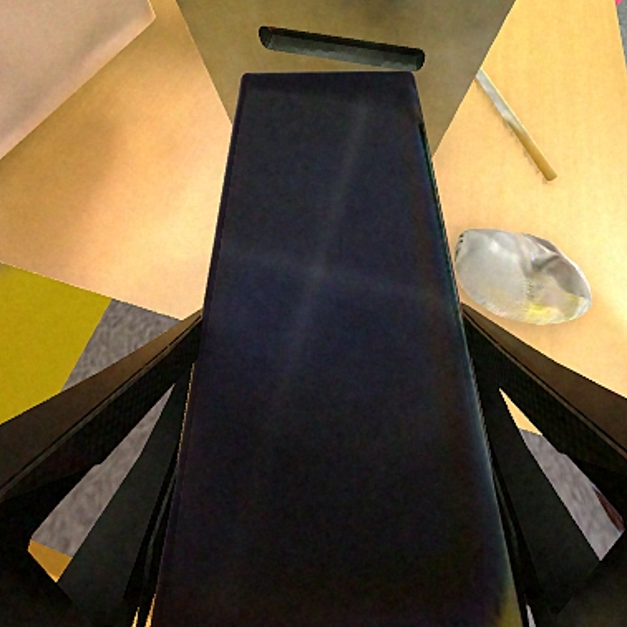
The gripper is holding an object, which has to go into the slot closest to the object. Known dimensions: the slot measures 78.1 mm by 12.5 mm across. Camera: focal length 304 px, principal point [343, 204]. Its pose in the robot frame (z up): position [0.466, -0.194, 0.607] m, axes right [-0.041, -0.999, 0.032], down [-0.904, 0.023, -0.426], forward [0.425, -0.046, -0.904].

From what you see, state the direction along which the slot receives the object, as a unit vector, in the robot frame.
[0.98, -0.21, 0.00]
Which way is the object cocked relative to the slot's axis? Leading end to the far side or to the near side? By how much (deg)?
Far side, 4°
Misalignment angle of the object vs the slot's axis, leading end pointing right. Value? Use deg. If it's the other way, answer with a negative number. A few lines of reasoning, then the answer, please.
Leading end at [328, 76]
50 mm back along its center line: [330, 172]
If it were straight, that would be at [302, 172]
The difference has a component of 27.0 px right
At about 2.71 px/mm, that's 27.0 / 2.71 = 10.0 mm
Its rear end leans asin(10.0 / 50) = 12° that way, so its leading end points left
Final answer: -12
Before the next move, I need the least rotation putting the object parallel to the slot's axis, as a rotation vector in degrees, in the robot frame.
[0, -2, -12]
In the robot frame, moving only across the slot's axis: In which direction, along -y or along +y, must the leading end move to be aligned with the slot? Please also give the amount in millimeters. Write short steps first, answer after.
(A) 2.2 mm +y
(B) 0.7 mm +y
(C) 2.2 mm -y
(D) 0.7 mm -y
Move right ≈ 2.1 mm, along [-0.21, -0.95, -0.21]
Move to the far side ≈ -1.0 mm, along [0.05, 0.21, -0.98]
y: 2.1 × -0.95 + -1.0 × 0.21 = -2.2 mm
Final answer: C
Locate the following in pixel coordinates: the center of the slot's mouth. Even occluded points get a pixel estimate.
[340, 49]
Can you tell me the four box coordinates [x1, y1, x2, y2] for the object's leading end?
[241, 68, 412, 85]
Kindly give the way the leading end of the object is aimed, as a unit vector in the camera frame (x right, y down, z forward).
[-0.04, -0.89, 0.45]
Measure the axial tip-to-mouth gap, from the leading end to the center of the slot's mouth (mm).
17.9 mm
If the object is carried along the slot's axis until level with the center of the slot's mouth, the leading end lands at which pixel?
[335, 49]
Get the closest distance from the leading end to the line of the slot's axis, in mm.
2.3 mm
